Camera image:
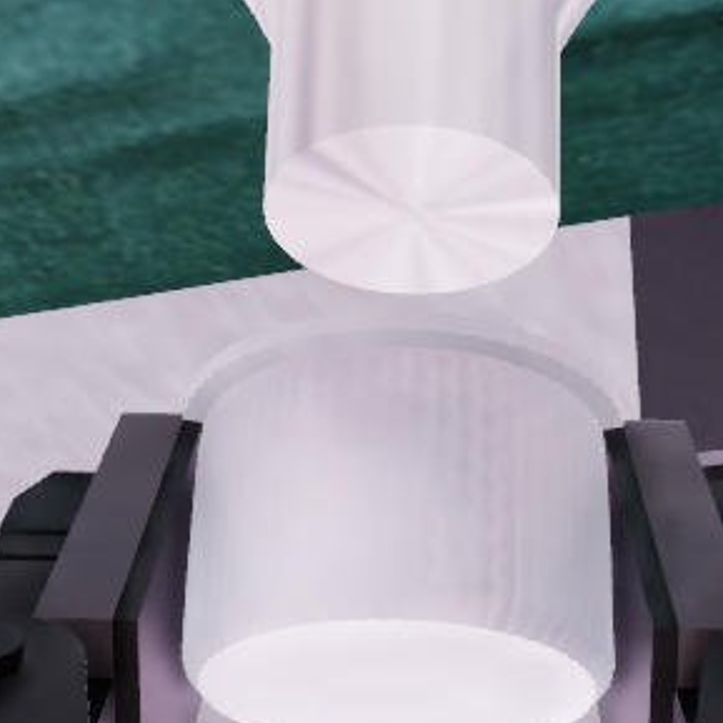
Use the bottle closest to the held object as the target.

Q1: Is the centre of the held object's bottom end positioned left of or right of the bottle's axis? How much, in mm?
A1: 0 mm

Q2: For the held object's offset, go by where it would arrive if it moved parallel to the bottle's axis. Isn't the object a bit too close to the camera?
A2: Yes
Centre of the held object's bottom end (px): [403, 418]
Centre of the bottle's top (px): [411, 216]
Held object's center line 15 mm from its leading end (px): [399, 599]
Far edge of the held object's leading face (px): [401, 509]
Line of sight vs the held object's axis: 63.4°
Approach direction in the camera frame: [0.03, -0.81, 0.58]
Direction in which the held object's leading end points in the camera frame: [0.03, -0.83, 0.56]
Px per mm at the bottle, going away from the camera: 6.3
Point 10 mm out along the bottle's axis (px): [409, 313]

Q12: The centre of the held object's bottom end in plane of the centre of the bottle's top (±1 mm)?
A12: No
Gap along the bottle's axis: 23 mm
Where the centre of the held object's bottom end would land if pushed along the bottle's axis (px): [409, 184]
